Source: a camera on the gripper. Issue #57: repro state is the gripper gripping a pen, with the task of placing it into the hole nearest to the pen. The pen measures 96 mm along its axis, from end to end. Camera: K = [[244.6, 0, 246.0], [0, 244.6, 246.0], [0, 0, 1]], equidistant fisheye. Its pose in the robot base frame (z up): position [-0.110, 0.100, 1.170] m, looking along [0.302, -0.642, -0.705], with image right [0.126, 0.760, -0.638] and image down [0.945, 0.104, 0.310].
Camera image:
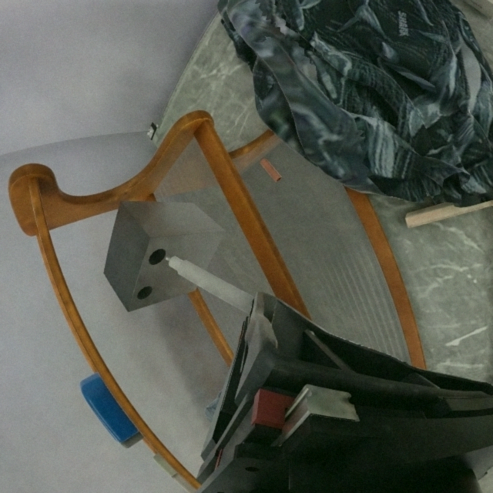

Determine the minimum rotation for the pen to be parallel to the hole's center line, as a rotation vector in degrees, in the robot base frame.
[10, -6, -9]
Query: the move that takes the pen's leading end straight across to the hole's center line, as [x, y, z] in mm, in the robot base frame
[6.0, -3.9, 0.6]
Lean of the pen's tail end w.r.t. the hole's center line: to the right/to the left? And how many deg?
15° right
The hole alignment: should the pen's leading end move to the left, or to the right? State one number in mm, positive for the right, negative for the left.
-4.3
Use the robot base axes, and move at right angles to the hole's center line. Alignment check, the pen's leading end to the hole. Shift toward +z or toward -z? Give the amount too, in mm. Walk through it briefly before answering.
Move to the right ≈ -4.3 mm, along [-0.44, 0.28, -0.85]
Move further from the camera ≈ 5.8 mm, along [0.72, -0.46, -0.52]
z: -4.3 × -0.85 + 5.8 × -0.52 = 0.6 mm
Answer: 0.6 mm +z
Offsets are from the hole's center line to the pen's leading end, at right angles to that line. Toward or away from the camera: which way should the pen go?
Away from the camera
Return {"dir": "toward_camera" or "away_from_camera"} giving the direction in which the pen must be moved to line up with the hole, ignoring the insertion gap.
{"dir": "away_from_camera"}
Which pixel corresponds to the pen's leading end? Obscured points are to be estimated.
x=166, y=257
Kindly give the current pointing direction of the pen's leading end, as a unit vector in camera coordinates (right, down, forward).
[-0.86, -0.40, 0.32]
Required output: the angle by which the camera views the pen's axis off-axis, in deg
56
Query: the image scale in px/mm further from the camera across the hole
0.9
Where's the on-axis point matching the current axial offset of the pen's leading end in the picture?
x=164, y=265
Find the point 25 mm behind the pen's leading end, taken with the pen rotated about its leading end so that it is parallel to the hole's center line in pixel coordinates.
x=189, y=283
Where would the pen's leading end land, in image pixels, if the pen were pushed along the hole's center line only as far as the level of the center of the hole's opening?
x=158, y=248
